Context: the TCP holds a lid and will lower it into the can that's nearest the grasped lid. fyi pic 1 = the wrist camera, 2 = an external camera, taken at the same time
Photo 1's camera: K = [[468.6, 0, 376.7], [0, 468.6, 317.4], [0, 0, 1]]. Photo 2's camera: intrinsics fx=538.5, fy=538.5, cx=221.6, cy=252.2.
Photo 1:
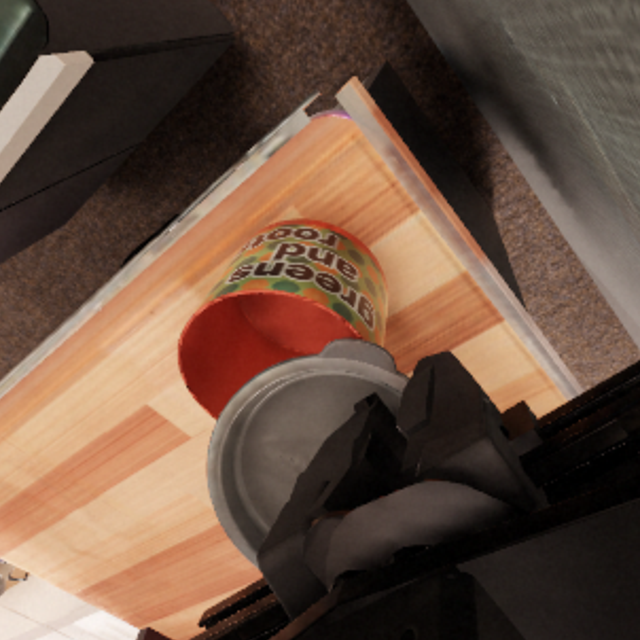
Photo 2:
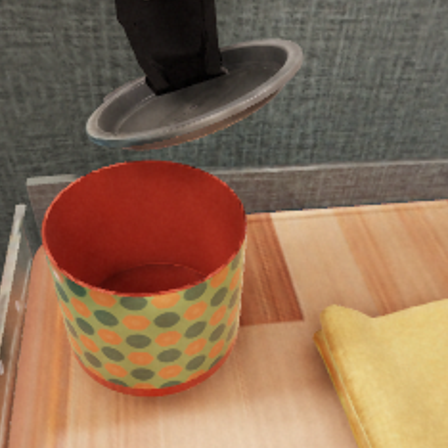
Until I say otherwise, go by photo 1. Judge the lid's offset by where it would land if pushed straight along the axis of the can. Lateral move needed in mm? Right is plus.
-23.5 mm
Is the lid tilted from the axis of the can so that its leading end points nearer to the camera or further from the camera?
Further
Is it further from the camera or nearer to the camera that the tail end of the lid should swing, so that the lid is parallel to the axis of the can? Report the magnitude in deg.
22 degrees further
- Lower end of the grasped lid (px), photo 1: [338, 469]
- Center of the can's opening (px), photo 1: [278, 377]
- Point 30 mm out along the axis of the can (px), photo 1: [249, 453]
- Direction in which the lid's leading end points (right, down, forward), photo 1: [0.09, -0.18, 0.98]
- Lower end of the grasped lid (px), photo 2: [198, 106]
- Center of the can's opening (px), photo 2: [146, 219]
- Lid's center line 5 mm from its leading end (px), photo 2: [192, 90]
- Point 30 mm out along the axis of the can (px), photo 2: [138, 136]
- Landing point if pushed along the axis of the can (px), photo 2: [198, 185]
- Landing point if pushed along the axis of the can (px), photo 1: [351, 392]
